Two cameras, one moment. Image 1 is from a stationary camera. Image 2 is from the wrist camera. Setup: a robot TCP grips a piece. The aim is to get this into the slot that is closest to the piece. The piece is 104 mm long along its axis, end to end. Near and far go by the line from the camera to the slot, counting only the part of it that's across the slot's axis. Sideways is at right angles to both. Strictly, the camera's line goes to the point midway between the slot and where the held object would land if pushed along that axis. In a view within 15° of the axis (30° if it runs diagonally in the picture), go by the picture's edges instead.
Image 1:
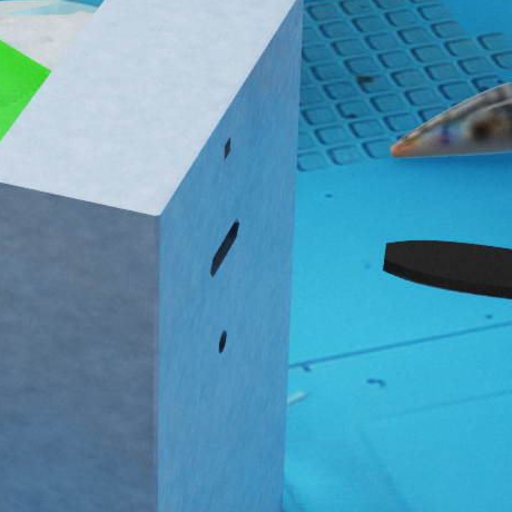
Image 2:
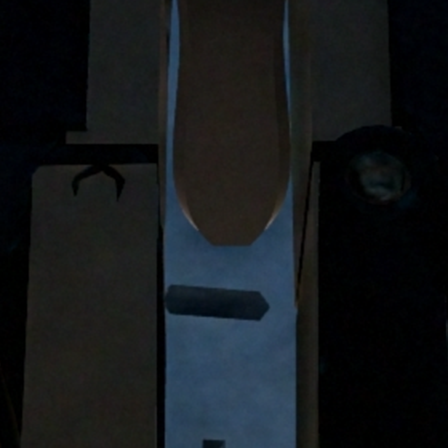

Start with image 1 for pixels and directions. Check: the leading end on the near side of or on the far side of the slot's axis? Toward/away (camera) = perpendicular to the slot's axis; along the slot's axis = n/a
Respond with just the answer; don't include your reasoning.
Far side

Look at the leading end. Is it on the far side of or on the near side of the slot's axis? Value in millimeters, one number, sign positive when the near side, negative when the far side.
-1.2

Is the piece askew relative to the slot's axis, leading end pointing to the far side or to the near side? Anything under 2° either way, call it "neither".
Near side

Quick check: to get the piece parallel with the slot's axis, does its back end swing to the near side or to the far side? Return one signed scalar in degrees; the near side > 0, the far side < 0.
12

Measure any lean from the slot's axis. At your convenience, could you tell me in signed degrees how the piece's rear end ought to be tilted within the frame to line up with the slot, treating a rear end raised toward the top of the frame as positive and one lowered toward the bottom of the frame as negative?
-4°

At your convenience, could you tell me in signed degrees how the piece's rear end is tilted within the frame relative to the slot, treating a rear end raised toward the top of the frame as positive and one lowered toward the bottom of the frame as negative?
+4°

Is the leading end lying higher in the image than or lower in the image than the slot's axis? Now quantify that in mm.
Higher, 3.8 mm

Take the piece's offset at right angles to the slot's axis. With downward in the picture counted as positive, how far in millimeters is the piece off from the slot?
-3.8 mm

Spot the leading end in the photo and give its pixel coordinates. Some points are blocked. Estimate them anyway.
(384, 256)

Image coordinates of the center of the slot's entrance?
(224, 247)

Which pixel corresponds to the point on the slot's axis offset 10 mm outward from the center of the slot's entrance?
(287, 261)

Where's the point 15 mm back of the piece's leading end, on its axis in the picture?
(485, 270)

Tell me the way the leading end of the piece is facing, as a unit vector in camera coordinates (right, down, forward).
[-0.98, -0.13, 0.15]

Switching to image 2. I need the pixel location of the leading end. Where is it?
(231, 237)

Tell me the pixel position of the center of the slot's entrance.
(215, 302)

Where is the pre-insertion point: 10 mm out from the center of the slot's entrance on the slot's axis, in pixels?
(232, 270)

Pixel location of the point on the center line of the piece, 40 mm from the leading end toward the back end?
(232, 33)

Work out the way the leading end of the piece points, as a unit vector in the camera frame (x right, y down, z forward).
[-0.04, 0.60, 0.80]

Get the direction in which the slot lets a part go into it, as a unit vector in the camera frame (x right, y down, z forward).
[-0.25, 0.53, 0.81]

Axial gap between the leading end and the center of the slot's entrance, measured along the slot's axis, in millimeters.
24.0 mm

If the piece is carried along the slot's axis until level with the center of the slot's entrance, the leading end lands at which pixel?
(188, 318)

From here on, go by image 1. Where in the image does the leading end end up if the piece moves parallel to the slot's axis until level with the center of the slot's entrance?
(232, 224)

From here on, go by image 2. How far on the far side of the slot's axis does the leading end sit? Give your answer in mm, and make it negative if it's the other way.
-3.4

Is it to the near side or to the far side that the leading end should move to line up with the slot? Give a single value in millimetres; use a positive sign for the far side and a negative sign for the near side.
3.4
